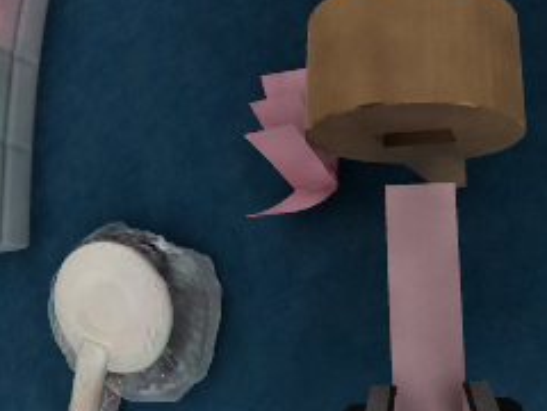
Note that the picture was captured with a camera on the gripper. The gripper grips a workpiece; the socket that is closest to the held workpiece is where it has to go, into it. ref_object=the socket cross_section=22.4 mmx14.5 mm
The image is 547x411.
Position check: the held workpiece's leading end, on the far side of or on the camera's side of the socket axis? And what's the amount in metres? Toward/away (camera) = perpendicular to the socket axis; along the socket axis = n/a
Hard to tell from this view: probably between 0.0100 m to the camera's side and 0.0000 m. A closer look or another angle would help.
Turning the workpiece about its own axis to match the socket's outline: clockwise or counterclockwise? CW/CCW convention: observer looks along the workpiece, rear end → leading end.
Counterclockwise
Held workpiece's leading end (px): (420, 189)
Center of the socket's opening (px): (415, 138)
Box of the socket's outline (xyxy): [371, 128, 457, 147]
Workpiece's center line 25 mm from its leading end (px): (424, 278)
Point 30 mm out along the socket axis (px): (418, 242)
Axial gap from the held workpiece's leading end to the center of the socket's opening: 0.0154 m
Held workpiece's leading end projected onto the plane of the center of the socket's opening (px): (419, 136)
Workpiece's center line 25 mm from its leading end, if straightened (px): (422, 279)
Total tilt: 4 degrees
